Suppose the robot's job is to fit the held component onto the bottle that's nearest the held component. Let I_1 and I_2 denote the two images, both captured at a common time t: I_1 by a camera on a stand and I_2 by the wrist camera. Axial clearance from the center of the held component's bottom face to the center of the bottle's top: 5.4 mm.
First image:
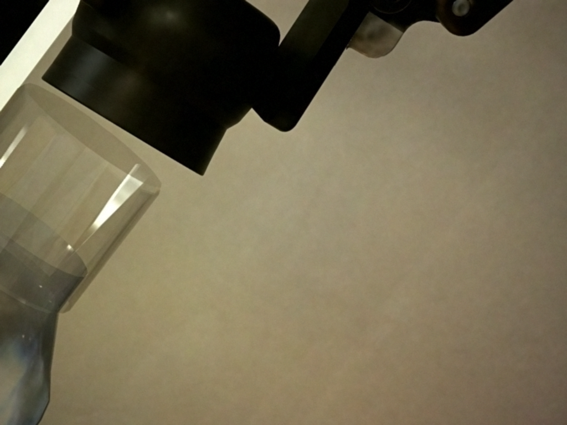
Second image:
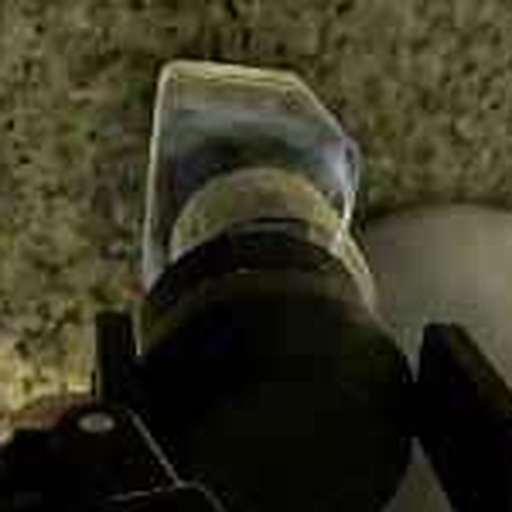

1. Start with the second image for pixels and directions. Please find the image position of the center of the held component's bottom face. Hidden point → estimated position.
[251, 329]
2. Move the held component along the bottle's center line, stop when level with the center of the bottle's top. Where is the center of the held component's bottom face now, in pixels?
[249, 318]
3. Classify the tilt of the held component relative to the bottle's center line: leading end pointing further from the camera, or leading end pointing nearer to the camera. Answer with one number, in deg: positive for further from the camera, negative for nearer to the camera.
-9.6
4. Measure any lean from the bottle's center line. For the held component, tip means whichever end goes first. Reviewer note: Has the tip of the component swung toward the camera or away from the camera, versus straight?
The tip has swung 9.6° toward the camera.
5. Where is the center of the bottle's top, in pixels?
[274, 315]
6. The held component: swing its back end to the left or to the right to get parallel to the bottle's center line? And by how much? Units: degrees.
0.0°
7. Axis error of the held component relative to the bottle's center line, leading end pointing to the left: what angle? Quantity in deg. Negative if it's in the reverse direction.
0.0
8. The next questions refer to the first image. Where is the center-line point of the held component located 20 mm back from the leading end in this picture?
[163, 60]
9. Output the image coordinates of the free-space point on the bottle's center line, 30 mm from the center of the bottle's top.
[165, 40]
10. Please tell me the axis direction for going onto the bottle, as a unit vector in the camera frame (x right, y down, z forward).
[-0.61, 0.78, 0.12]
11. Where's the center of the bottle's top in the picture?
[93, 134]
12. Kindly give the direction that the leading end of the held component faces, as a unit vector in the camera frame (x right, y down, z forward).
[-0.52, 0.86, 0.00]
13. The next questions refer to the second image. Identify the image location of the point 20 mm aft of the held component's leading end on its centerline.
[265, 388]
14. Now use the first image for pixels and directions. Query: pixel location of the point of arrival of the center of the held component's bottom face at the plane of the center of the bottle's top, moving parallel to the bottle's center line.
[109, 144]
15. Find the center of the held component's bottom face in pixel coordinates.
[122, 127]
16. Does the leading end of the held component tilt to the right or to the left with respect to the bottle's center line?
Right
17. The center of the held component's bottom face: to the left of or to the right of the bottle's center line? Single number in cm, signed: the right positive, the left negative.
0.47
